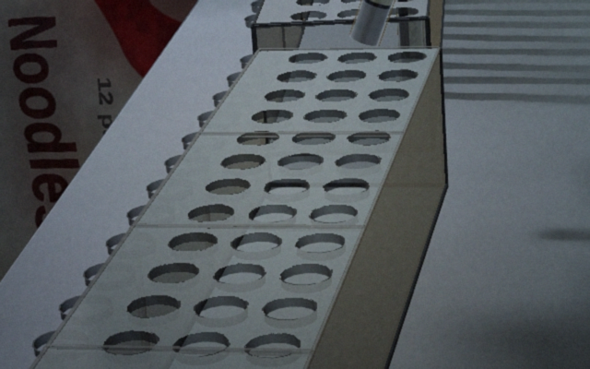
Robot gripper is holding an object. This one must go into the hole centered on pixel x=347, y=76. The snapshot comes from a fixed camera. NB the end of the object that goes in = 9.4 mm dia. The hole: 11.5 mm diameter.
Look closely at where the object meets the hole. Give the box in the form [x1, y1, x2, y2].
[320, 0, 440, 120]
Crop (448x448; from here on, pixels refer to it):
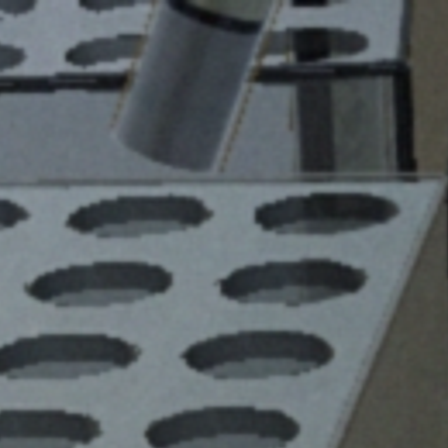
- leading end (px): (166, 150)
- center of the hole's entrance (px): (101, 285)
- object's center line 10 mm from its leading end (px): (206, 35)
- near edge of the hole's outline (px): (102, 305)
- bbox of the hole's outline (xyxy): [29, 265, 174, 306]
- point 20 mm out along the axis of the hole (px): (86, 43)
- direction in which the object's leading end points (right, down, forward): [-0.31, 0.89, 0.35]
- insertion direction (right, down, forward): [0.07, 0.94, 0.33]
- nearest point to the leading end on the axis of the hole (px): (93, 151)
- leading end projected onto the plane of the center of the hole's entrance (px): (173, 284)

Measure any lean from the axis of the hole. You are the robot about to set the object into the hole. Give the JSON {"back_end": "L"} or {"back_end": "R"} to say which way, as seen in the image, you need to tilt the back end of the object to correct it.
{"back_end": "L"}

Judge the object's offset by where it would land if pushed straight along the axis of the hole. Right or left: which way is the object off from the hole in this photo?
It's off to the right.
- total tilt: 22 degrees
